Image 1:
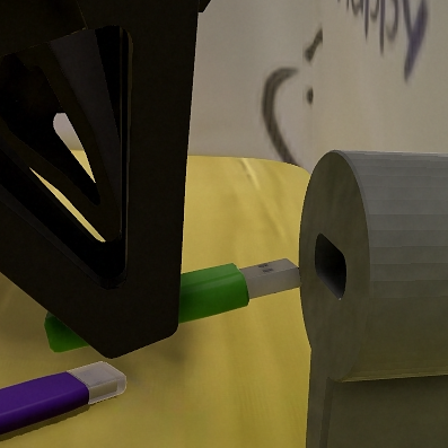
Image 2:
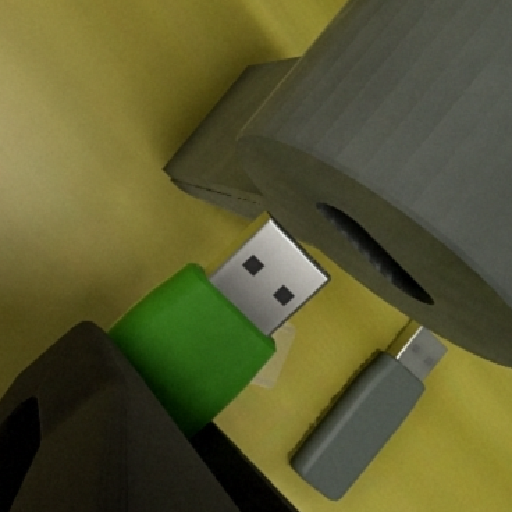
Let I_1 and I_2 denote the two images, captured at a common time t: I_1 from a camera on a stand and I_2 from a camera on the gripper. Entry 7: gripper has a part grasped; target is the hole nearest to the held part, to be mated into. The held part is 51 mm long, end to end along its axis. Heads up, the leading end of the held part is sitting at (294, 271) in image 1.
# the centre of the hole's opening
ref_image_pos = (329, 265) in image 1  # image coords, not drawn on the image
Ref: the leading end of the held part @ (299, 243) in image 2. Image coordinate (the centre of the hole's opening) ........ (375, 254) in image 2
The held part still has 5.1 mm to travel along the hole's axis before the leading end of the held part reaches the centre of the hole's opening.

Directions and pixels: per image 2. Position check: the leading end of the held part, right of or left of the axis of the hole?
left

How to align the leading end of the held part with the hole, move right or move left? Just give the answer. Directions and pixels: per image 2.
right

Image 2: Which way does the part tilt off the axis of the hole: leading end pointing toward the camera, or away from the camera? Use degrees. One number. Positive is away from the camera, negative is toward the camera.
-10.7

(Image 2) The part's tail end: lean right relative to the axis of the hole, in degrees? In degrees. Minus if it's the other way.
-8.1

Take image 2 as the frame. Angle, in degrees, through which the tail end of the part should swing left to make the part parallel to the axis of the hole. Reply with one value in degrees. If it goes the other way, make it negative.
-8.1

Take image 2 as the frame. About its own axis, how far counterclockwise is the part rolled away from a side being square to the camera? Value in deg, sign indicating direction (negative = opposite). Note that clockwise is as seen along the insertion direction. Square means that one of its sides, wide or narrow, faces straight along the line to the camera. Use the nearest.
-18.5

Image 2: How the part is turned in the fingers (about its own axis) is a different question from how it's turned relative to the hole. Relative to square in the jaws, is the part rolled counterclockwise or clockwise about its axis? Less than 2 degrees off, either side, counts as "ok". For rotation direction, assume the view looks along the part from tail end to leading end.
counterclockwise
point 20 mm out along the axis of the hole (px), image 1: (233, 266)
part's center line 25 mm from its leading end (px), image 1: (178, 299)
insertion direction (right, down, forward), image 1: [0.94, 0.00, 0.34]
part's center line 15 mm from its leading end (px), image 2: (216, 321)
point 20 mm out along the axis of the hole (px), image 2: (278, 374)
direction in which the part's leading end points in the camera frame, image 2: [0.71, -0.68, -0.17]
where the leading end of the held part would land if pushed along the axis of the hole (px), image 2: (324, 214)
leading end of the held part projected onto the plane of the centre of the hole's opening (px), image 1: (317, 271)

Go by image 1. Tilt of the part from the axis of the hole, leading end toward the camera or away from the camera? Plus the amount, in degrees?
toward, 5.8 degrees

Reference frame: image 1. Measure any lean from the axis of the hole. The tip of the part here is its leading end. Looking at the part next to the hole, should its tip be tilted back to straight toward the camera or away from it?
Its tip should be tilted back away from the camera.

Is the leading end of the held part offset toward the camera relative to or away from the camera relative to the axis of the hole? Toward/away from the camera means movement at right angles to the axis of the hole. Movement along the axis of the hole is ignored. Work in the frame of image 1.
away
